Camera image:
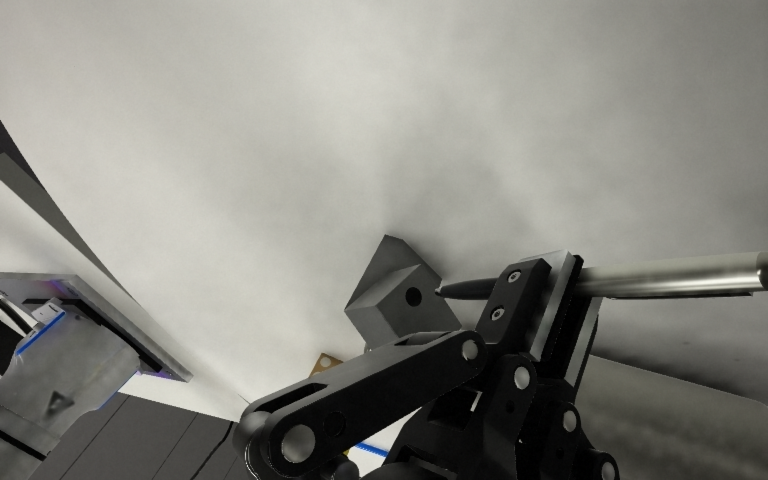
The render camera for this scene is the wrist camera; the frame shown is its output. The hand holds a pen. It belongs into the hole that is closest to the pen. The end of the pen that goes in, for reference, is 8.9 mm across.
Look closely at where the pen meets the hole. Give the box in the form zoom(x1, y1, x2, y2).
zoom(390, 260, 490, 360)
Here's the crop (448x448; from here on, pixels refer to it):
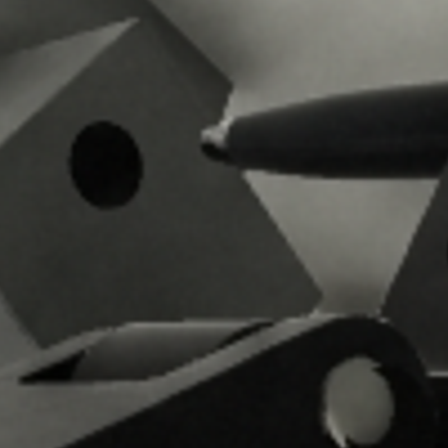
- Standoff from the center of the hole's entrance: 22.8 mm
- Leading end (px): [211, 144]
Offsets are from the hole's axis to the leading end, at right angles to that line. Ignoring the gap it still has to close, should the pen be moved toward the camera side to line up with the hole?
No
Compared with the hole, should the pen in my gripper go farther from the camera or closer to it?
It should go farther from the camera.
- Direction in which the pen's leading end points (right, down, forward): [-0.46, 0.14, 0.87]
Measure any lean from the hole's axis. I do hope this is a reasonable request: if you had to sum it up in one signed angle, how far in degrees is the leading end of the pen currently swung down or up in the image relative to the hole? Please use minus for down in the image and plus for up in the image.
+4°
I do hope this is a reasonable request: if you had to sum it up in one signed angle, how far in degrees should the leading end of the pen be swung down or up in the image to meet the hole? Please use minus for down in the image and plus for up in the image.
-4°
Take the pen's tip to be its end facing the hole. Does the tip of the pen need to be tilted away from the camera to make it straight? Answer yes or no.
no
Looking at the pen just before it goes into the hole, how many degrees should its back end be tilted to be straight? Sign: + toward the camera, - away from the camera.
-3°
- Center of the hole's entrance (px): [106, 165]
